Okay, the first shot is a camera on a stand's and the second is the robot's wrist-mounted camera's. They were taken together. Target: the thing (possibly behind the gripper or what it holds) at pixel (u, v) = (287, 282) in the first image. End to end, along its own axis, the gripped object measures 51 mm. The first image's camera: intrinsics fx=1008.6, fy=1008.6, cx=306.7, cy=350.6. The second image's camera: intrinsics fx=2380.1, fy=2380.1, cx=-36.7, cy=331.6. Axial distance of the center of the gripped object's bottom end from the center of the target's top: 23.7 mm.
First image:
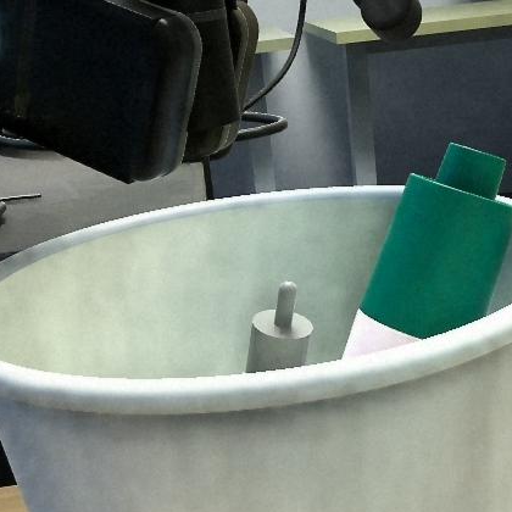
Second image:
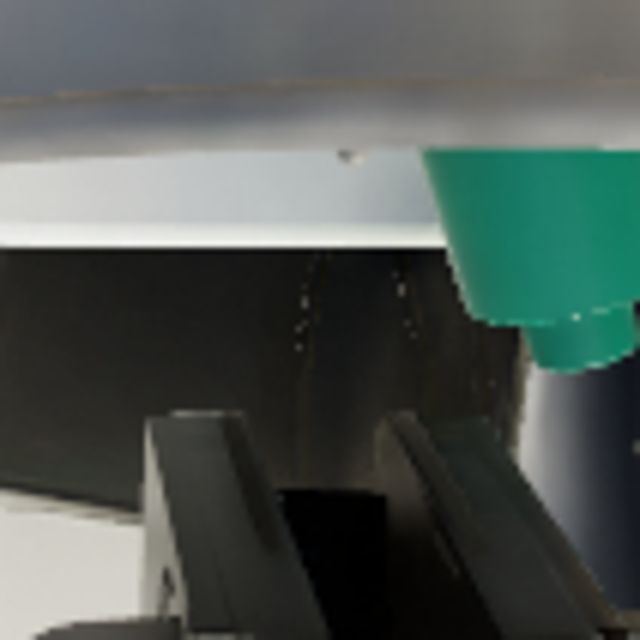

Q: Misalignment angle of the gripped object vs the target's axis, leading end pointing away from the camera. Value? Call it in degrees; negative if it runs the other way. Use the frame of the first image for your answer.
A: 1
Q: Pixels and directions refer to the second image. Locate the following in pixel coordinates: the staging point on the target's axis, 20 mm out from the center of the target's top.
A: x=360, y=435
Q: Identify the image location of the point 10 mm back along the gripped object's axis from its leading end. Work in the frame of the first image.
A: x=184, y=46
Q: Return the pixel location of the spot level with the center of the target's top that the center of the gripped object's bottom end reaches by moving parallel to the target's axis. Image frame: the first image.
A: x=218, y=292
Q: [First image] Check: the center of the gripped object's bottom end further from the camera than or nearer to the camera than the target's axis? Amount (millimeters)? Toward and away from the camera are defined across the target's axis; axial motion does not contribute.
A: Nearer, 0.4 mm
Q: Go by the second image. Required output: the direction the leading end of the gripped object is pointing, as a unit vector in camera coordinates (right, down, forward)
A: [-0.01, -1.00, 0.03]
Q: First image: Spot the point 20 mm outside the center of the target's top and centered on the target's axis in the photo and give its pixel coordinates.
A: x=271, y=142
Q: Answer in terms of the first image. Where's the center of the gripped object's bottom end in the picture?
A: x=195, y=124
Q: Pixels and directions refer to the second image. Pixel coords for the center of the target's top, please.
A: x=353, y=163
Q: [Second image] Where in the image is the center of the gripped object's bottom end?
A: x=308, y=492
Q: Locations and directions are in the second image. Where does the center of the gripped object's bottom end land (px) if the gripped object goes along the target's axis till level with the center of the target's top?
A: x=299, y=153
